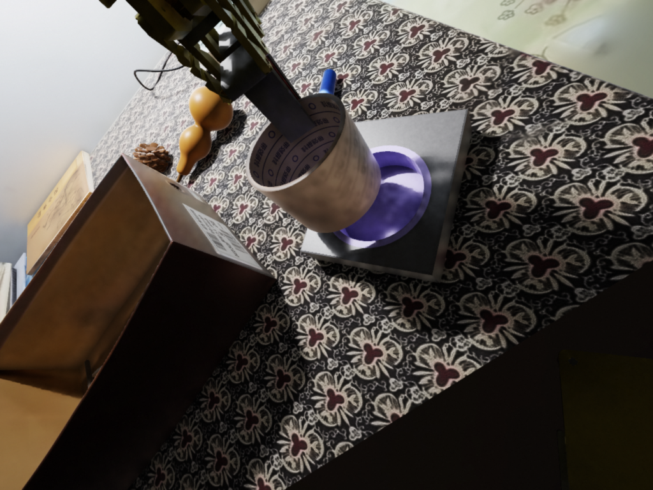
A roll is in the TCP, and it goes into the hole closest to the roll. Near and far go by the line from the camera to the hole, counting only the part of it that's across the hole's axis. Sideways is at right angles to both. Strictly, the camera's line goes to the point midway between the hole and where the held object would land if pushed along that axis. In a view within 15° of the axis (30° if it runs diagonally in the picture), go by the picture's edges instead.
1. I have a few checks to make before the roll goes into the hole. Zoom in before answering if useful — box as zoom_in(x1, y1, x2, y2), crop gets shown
zoom_in(220, 90, 480, 350)
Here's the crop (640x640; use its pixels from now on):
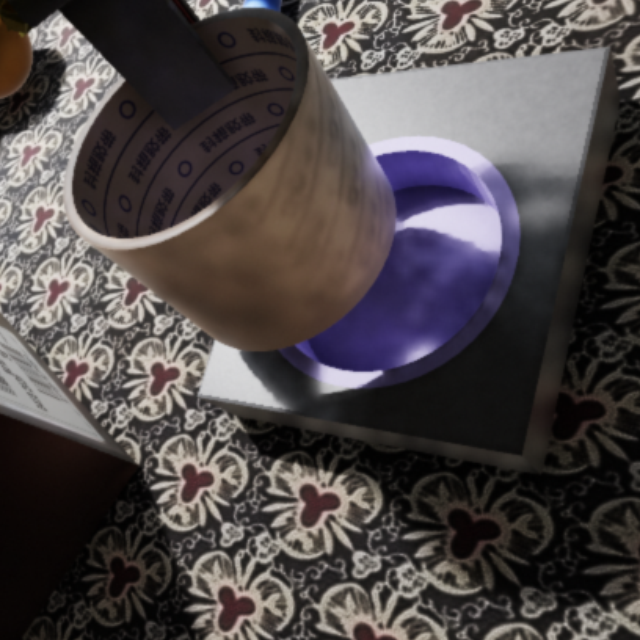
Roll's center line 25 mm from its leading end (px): x=245, y=201
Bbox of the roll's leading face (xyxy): [187, 145, 396, 351]
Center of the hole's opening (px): x=377, y=258
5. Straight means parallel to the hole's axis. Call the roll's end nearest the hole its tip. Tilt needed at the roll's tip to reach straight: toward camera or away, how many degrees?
Away, 4°
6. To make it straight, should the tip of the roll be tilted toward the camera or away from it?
The tip should be tilted 4° away from the camera.
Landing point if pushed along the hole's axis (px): x=305, y=264
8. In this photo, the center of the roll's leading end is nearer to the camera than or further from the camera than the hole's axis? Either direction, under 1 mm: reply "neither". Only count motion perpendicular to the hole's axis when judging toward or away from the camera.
Further
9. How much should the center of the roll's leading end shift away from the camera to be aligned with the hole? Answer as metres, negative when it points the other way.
-0.0196
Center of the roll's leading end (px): x=284, y=244
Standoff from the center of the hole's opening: 0.0153 m
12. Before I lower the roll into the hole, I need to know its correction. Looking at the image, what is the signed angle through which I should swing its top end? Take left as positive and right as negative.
3°
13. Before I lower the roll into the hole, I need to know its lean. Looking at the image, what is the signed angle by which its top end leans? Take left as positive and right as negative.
-3°
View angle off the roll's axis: 45 degrees
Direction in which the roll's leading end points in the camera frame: [0.50, 0.39, 0.77]
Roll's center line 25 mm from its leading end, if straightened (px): x=245, y=207
